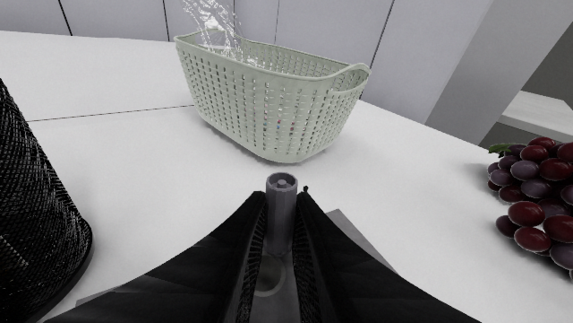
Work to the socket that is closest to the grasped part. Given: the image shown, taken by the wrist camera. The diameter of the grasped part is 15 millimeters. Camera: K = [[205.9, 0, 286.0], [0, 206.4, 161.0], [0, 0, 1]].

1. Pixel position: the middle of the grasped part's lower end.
(278, 242)
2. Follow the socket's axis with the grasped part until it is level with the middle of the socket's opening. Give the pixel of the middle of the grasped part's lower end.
(275, 254)
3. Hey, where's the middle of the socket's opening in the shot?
(263, 272)
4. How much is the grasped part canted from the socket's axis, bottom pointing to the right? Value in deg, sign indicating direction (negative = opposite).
5
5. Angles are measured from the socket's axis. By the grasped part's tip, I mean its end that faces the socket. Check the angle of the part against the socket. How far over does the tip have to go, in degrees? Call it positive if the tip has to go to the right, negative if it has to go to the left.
-5°
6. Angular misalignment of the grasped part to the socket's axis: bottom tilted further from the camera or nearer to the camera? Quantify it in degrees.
3° nearer
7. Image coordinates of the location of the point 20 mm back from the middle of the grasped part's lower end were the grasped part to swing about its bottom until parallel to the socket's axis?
(284, 214)
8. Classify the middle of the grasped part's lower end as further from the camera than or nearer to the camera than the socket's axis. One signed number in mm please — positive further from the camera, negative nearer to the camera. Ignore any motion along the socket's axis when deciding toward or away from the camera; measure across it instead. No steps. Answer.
10
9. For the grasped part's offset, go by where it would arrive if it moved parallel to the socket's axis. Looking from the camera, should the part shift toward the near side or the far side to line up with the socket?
Near side
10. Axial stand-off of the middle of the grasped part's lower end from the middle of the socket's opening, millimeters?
9 mm
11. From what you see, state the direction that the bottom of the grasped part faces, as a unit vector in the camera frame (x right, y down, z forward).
[-0.06, 0.86, 0.50]
